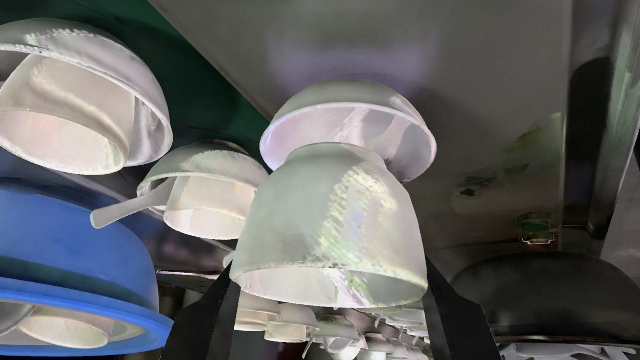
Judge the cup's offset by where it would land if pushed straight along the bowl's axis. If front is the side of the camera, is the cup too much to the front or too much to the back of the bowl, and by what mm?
Too much to the front, 34.3 mm.

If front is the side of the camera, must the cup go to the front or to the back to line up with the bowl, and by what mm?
To the back, 34.3 mm.

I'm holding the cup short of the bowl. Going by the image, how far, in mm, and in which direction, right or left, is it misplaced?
5.2 mm, left

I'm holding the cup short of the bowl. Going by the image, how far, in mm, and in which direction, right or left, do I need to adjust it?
5.2 mm, right
